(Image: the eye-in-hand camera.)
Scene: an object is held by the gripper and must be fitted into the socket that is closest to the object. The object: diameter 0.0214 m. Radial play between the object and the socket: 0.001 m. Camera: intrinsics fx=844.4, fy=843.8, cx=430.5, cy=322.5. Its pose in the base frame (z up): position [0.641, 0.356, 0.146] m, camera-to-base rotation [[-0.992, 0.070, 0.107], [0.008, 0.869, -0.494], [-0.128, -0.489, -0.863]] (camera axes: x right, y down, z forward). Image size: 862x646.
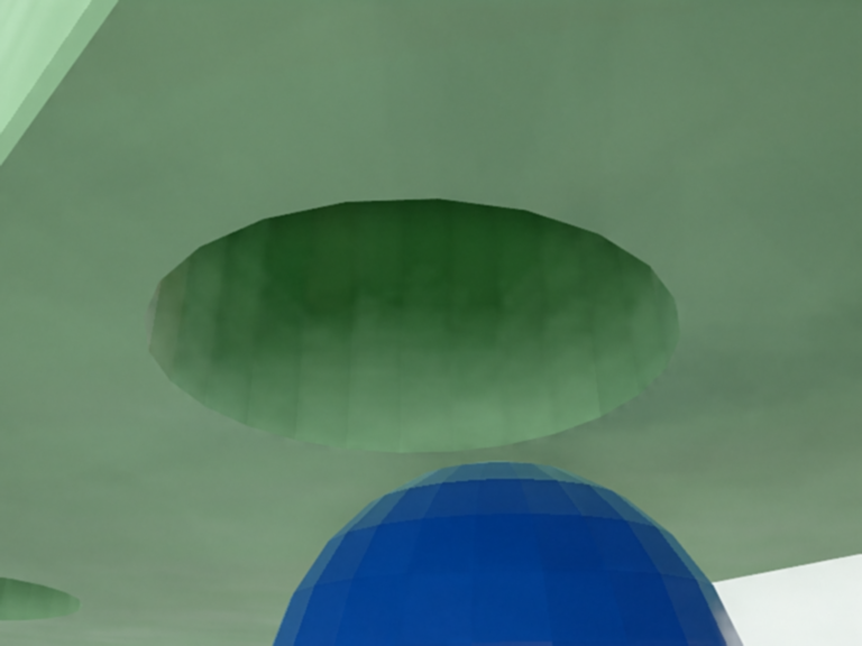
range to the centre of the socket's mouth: 3.8 cm
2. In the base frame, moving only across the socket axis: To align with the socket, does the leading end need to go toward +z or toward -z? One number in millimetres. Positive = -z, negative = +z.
-6.1
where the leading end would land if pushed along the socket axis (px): (491, 409)
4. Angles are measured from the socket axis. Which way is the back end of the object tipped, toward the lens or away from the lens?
Away from the lens
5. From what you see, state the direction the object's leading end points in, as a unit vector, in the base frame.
[-0.01, -1.00, 0.09]
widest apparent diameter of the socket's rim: 537 px
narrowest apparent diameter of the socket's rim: 253 px
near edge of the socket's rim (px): (395, 198)
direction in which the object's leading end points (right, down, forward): [-0.01, -0.91, 0.41]
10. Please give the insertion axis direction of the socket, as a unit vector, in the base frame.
[0.00, -1.00, 0.00]
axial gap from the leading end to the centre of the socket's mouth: 3.2 mm
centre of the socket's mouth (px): (413, 359)
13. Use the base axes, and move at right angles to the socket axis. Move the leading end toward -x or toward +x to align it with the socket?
+x
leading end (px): (494, 469)
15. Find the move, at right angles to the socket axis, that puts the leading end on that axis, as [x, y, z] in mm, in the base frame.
[3.1, 0.0, 6.1]
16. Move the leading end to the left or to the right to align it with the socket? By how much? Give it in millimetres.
3.7 mm left
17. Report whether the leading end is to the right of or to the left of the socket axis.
right
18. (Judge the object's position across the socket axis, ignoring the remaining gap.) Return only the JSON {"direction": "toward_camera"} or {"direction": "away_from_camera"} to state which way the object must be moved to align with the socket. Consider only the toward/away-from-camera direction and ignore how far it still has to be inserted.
{"direction": "toward_camera"}
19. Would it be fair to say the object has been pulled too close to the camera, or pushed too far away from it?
pushed
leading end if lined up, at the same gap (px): (413, 425)
